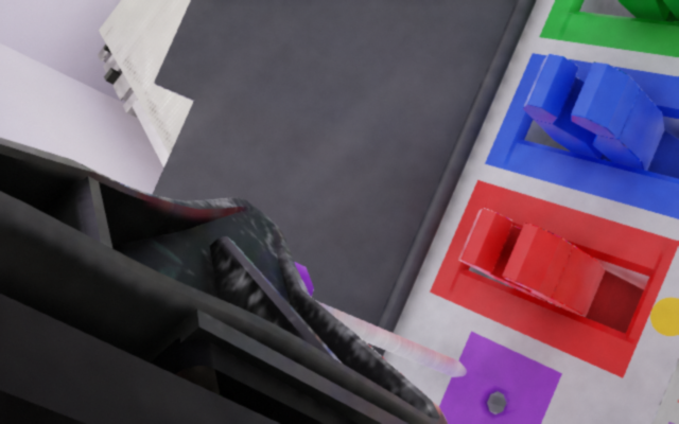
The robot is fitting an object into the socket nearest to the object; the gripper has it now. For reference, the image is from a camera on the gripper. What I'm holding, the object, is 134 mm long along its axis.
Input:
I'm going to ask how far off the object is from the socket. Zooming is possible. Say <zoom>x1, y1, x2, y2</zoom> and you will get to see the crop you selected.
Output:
<zoom>380, 264, 540, 424</zoom>
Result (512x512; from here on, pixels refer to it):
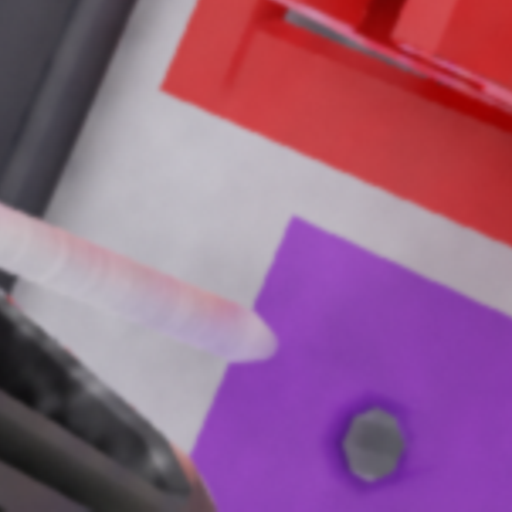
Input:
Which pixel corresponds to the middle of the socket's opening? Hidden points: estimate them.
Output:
[362, 442]
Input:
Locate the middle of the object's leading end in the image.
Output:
[266, 345]
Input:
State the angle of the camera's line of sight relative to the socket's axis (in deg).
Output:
29 degrees
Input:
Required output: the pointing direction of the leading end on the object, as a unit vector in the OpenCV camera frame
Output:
[0.70, 0.37, 0.61]
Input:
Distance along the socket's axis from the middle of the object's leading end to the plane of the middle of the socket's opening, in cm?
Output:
1.70 cm
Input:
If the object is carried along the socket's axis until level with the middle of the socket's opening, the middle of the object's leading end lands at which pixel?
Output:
[353, 372]
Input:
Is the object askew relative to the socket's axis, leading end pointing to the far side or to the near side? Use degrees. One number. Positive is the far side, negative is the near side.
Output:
-8
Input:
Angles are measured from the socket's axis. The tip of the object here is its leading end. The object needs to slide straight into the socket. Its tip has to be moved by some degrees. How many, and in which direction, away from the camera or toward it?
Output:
8 degrees, away from the camera.
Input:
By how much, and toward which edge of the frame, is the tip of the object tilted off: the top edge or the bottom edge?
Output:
4° toward the bottom edge
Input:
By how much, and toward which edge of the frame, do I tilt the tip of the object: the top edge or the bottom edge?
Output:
4° toward the top edge
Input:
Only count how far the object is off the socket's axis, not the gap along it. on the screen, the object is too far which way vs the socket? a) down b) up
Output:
b
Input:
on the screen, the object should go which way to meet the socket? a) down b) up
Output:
a
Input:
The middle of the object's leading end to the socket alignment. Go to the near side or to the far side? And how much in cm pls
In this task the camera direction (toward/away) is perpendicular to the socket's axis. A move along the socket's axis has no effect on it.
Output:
near side, 0.27 cm
